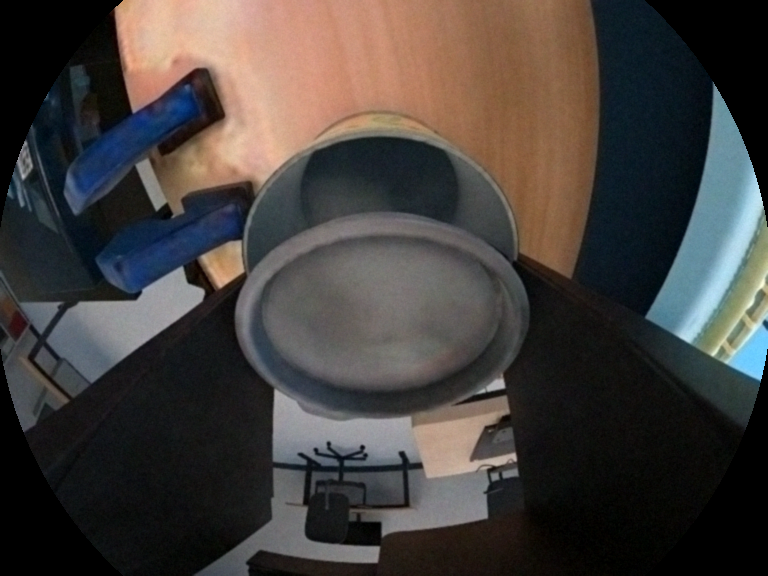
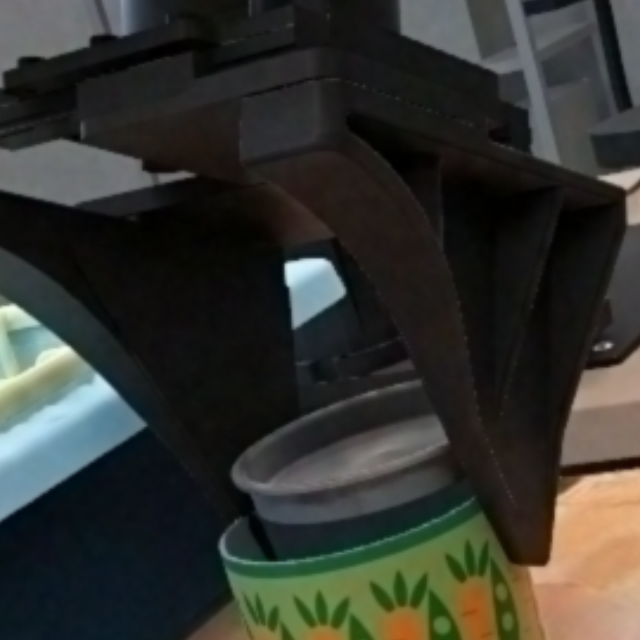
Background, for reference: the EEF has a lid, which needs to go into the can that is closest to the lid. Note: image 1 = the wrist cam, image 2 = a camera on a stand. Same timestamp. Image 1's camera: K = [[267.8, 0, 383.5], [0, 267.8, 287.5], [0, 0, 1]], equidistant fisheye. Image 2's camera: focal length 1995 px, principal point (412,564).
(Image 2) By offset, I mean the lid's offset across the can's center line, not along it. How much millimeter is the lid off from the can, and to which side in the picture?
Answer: 8 mm to the right

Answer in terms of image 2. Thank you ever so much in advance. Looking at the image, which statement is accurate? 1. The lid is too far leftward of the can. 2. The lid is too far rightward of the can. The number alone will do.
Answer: 2

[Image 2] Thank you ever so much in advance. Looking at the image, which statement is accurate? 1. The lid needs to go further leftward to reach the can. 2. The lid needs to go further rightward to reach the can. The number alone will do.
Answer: 1

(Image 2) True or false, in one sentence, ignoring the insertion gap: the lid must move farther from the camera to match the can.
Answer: False, it must not move farther from the camera.
